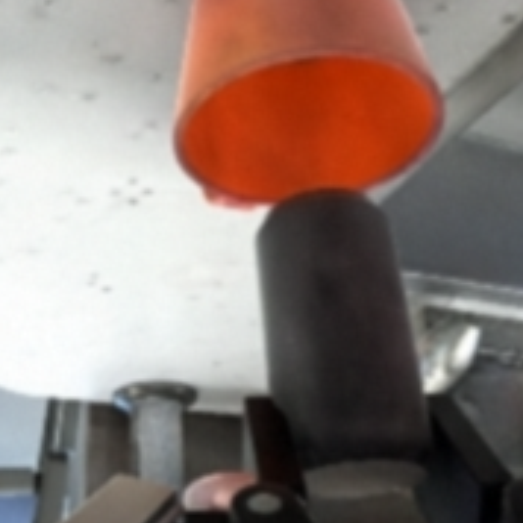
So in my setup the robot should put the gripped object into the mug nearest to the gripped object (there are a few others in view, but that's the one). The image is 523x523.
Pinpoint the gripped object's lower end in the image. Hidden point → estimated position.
(320, 220)

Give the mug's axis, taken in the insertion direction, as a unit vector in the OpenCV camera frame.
[-0.03, -0.89, 0.45]

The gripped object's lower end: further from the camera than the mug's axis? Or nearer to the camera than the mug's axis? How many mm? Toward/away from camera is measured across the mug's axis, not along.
3.4 mm further

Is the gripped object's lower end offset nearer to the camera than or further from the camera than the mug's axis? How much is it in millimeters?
3.4 mm further

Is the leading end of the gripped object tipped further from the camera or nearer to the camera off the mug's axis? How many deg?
3.2° further

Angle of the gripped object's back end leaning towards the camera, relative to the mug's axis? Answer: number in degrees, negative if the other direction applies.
3.2

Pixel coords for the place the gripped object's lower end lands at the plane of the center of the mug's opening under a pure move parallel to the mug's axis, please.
(311, 148)

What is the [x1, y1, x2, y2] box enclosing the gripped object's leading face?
[260, 185, 380, 251]

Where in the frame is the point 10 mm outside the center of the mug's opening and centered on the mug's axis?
(311, 179)

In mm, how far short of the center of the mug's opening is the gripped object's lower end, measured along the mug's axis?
18.1 mm

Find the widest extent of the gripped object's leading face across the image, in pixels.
122

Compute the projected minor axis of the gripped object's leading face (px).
64

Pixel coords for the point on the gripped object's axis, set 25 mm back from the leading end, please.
(335, 329)

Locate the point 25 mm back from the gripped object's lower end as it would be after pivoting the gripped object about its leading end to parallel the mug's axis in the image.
(333, 332)

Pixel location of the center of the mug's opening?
(306, 139)

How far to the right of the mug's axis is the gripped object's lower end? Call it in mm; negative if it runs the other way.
0.7

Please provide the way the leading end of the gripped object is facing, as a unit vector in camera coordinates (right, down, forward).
[-0.03, -0.87, 0.50]

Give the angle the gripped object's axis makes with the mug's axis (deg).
3.3
